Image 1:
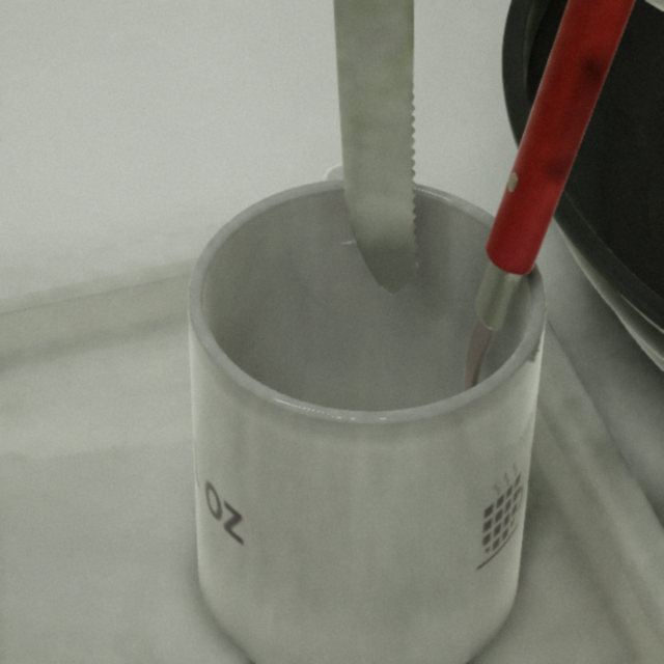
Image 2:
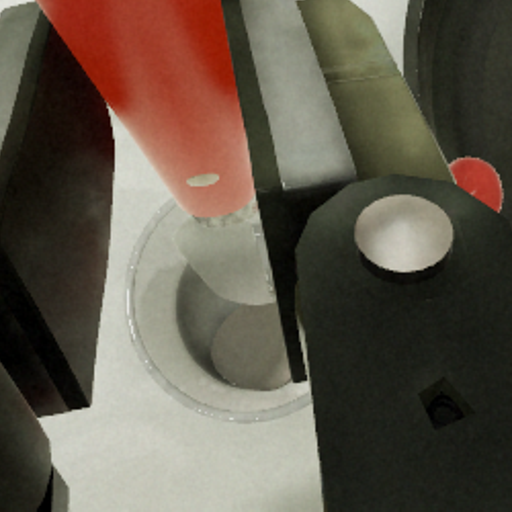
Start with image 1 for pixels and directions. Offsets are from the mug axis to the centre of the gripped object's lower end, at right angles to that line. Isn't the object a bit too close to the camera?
Yes

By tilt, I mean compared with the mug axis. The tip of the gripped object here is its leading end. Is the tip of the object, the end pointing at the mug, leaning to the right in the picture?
Yes

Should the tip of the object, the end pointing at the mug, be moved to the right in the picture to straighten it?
No

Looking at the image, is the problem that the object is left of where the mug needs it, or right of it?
It's right of it.

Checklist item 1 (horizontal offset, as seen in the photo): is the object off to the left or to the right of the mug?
Right

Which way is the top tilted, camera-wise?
Away from the camera.

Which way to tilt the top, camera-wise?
Toward the camera.

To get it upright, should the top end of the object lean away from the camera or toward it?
toward
